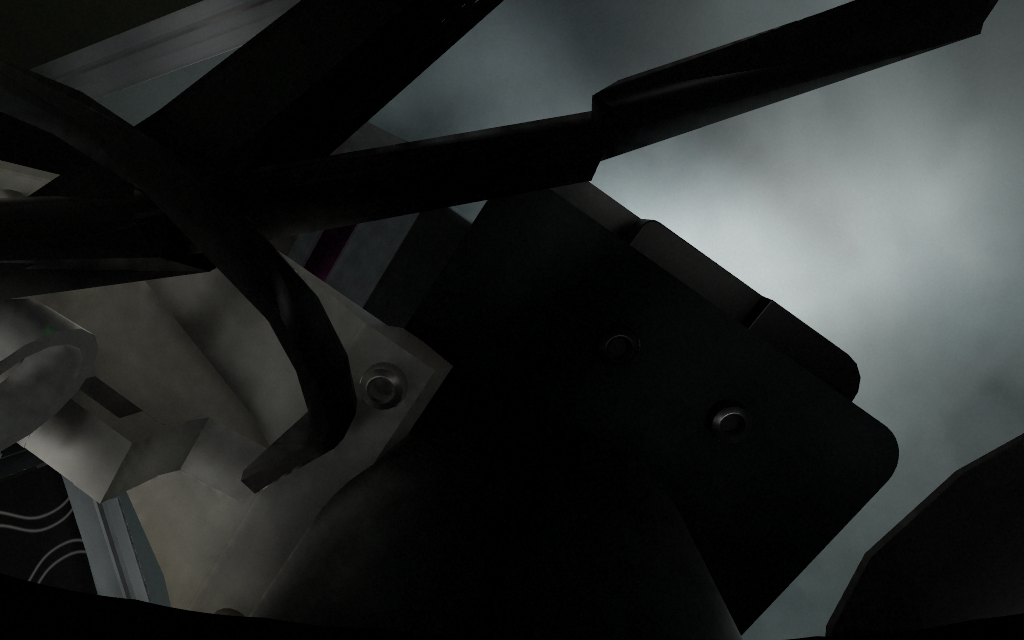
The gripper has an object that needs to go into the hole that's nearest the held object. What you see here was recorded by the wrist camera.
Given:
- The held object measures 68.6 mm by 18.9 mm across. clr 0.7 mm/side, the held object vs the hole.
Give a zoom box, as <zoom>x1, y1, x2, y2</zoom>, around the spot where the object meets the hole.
<zoom>160, 0, 640, 480</zoom>
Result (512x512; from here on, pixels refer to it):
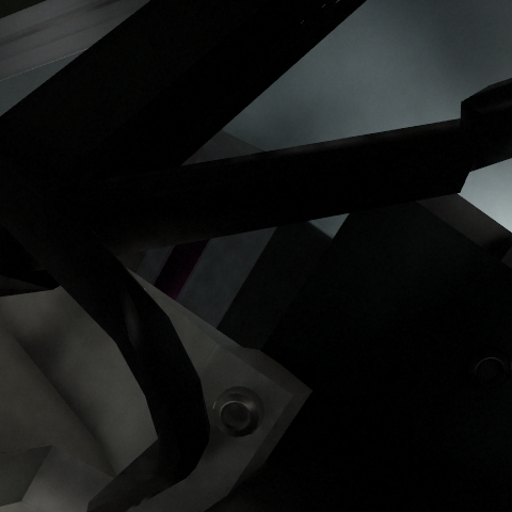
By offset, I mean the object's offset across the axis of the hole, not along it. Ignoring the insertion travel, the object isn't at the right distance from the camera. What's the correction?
Move it farther from the camera.
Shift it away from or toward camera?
Away
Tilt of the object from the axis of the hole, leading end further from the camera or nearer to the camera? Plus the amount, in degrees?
further, 4°
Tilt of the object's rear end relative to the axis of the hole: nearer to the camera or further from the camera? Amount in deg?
nearer, 4°
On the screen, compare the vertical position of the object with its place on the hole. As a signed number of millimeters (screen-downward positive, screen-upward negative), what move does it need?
+15.0 mm
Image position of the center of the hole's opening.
[162, 297]
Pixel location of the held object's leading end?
[241, 301]
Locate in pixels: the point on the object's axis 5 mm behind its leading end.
[253, 310]
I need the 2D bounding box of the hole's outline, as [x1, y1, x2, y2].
[101, 213, 222, 379]
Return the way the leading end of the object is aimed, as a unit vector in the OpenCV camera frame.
[-0.80, -0.58, 0.15]
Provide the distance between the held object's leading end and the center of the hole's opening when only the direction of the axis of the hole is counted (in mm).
31.1 mm
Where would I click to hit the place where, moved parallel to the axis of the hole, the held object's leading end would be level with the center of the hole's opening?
[166, 246]
